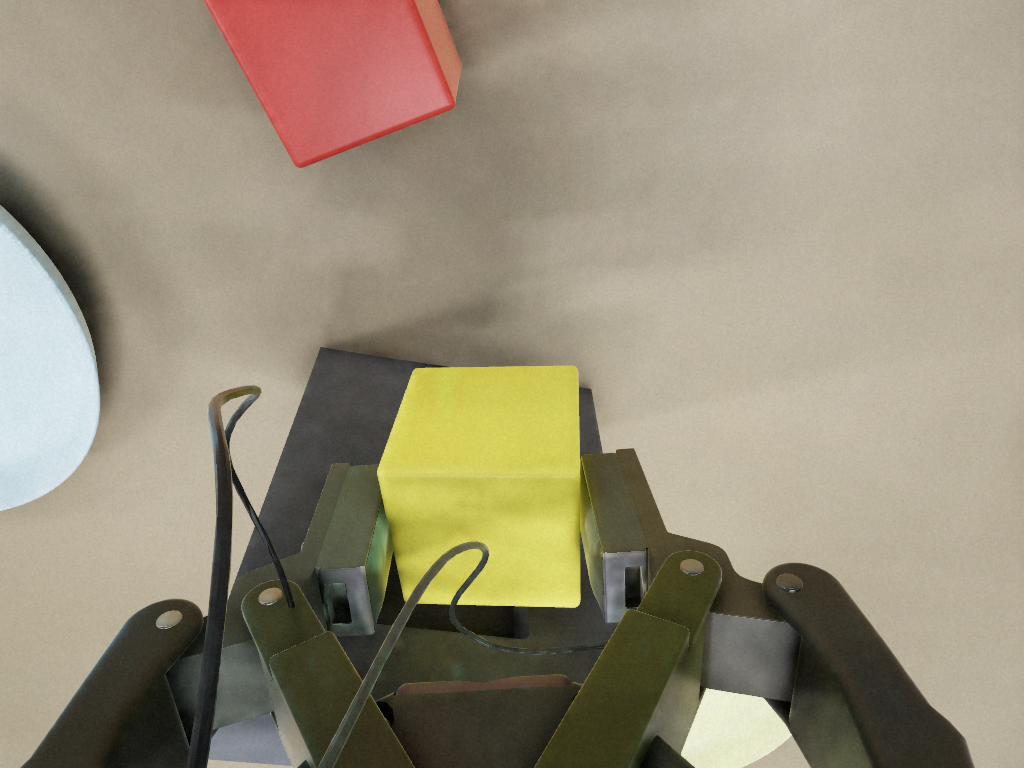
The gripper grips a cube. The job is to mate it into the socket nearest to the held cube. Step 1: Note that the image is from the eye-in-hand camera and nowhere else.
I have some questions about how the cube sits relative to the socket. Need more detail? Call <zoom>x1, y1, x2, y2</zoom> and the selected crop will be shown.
<zoom>250, 210, 790, 750</zoom>
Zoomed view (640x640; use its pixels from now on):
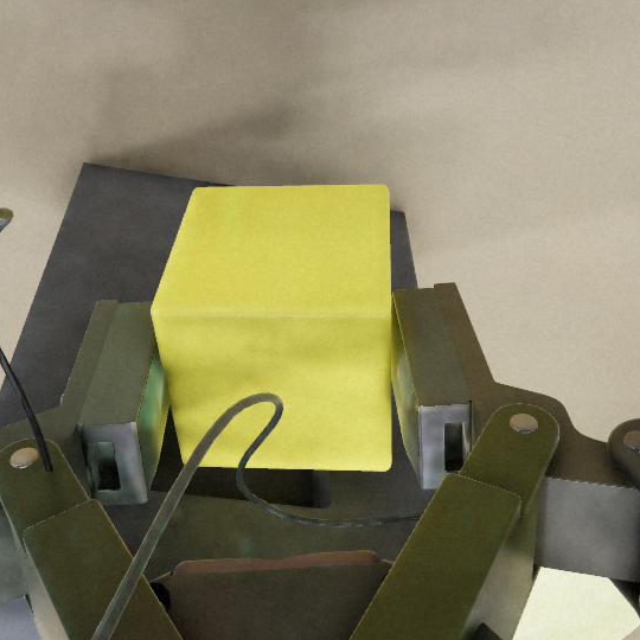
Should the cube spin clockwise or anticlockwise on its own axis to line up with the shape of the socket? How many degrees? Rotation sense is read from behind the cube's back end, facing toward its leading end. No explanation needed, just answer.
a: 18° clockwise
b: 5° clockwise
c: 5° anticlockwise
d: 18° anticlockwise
c
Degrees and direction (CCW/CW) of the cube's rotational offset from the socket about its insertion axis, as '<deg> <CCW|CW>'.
5 CW
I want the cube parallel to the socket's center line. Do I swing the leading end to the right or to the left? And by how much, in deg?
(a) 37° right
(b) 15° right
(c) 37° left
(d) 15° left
d
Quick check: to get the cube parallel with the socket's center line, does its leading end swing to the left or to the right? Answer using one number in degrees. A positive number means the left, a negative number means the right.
+15
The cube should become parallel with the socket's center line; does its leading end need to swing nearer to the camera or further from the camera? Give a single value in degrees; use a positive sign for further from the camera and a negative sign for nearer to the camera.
+1
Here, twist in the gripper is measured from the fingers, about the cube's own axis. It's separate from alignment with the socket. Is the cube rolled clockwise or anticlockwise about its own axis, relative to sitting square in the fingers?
Clockwise
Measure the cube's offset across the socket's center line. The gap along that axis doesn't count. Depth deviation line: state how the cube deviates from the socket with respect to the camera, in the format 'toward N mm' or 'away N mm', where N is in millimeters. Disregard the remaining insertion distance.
away 2.9 mm
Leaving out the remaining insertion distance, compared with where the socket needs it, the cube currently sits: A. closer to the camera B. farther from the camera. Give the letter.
B
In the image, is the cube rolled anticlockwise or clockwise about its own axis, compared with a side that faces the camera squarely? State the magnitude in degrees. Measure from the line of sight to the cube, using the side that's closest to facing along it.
9° clockwise
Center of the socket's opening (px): (227, 409)
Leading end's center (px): (294, 395)
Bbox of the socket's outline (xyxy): [105, 323, 331, 509]
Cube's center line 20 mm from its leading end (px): (288, 337)
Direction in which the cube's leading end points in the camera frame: [0.06, 0.83, 0.55]
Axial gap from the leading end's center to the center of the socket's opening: 0.80 cm
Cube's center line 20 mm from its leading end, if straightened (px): (310, 341)
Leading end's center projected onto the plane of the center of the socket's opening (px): (288, 415)
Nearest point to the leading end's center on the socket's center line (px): (231, 388)
